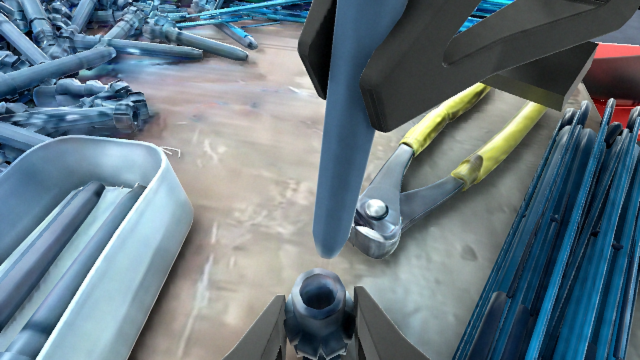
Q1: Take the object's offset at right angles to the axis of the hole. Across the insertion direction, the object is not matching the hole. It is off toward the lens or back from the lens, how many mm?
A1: Back from the lens, 10.3 mm.
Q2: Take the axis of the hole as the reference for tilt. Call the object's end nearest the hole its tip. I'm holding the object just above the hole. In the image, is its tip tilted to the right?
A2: No
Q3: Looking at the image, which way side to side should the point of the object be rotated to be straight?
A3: Right
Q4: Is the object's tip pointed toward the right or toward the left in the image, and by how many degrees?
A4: Toward the left, 6°
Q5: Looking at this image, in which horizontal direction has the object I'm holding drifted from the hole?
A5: To the right.
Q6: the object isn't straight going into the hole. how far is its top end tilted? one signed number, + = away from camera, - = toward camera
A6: +3°
